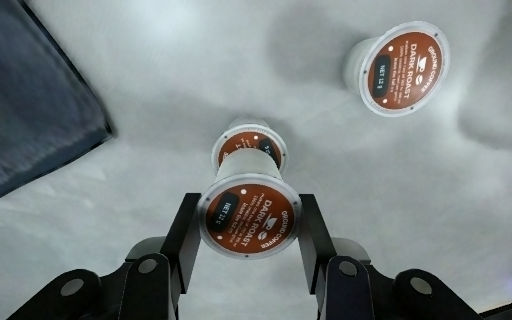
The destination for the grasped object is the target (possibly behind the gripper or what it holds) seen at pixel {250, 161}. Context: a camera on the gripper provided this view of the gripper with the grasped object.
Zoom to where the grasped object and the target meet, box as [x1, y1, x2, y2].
[160, 110, 330, 280]
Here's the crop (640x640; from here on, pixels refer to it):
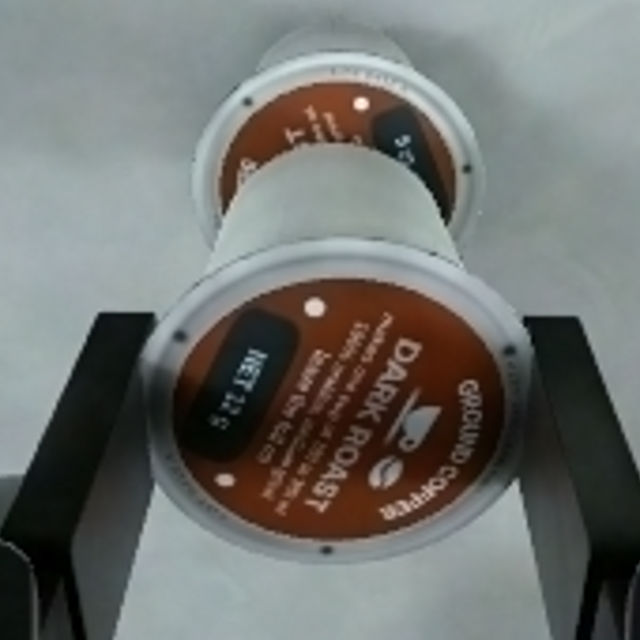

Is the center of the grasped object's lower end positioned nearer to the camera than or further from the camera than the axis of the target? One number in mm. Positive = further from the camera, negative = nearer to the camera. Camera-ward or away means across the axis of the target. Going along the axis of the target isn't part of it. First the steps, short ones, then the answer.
Leading end at (332, 241), target at (338, 195)
Gap along the axis ≈ 5.2 mm
Pushed straight on, it lands at (332, 227)
Its miss has a component of 31.1 px further from the camera
Scale that way ≈ 5.13 px/mm
Offset = 31.1 / 5.13 = 6.1 mm
=> 6.1

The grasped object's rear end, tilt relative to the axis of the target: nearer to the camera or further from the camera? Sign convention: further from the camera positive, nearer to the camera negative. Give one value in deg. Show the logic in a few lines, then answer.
Leading end at (332, 241)
30 mm back along its center line: (337, 347)
If it were straight, that would be at (335, 349)
The difference has a component of 1.2 px nearer to the camera
At about 5.92 px/mm, that's 1.2 / 5.92 = 0.2 mm
Its rear end leans asin(0.2 / 30) = 0° that way
=> 0

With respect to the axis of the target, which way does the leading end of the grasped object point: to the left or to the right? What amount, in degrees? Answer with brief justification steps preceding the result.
Leading end at (332, 241)
30 mm back along its center line: (337, 347)
If it were straight, that would be at (335, 349)
The difference has a component of 1.8 px to the right
At about 7.24 px/mm, that's 1.8 / 7.24 = 0.2 mm
Its rear end leans asin(0.2 / 30) = 0° that way
=> 0 degrees

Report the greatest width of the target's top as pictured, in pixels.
255

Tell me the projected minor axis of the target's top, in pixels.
226

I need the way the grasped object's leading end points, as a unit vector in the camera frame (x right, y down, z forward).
[-0.05, -0.43, 0.90]

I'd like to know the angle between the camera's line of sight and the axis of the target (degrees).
27

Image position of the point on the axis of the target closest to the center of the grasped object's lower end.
(339, 209)
